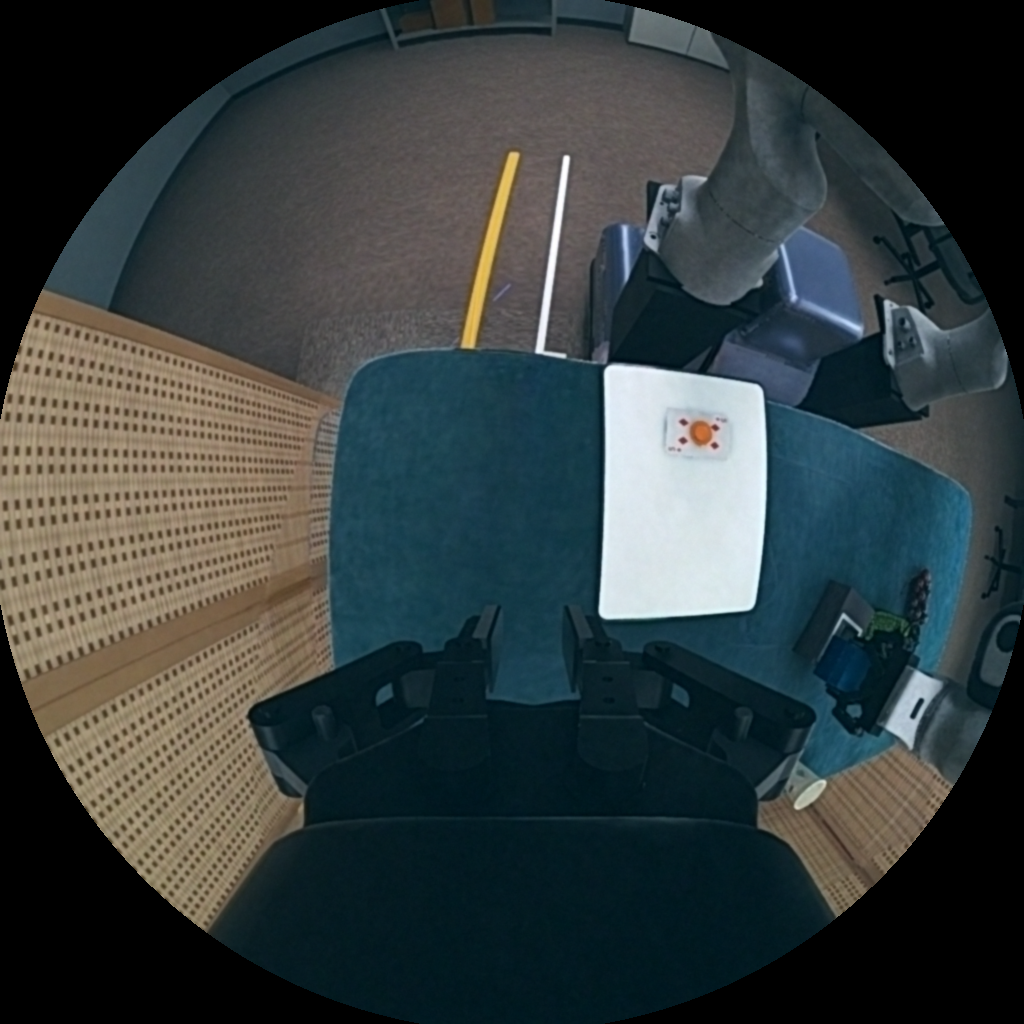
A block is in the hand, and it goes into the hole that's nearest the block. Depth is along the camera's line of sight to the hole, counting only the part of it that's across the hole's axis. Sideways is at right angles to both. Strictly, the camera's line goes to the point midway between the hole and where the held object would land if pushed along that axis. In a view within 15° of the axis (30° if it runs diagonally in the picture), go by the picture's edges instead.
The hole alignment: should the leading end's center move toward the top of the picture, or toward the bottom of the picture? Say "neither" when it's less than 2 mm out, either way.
up
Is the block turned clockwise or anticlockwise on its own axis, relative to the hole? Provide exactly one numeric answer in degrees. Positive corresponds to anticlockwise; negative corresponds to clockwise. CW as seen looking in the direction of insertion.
3
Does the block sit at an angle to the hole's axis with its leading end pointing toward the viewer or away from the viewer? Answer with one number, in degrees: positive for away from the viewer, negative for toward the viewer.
8
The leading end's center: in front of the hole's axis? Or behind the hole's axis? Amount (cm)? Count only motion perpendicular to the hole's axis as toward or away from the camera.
Unclear from this view: somewhere between 2.00 cm in front and 0.70 cm in front. I'd look again from closer, or from another side.
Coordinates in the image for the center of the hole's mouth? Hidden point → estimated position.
(841, 645)
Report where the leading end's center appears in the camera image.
(833, 659)
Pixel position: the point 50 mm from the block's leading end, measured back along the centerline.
(853, 670)
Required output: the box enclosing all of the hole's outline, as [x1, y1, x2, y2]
[820, 617, 859, 670]
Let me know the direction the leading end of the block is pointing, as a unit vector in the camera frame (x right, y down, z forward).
[0.16, 0.02, 0.99]
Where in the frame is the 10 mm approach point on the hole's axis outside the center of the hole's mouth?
(845, 647)
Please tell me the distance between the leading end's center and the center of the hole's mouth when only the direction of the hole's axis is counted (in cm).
0.78 cm
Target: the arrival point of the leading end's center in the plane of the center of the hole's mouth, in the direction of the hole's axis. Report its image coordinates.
(830, 657)
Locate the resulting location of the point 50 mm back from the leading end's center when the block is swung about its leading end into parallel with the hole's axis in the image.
(855, 673)
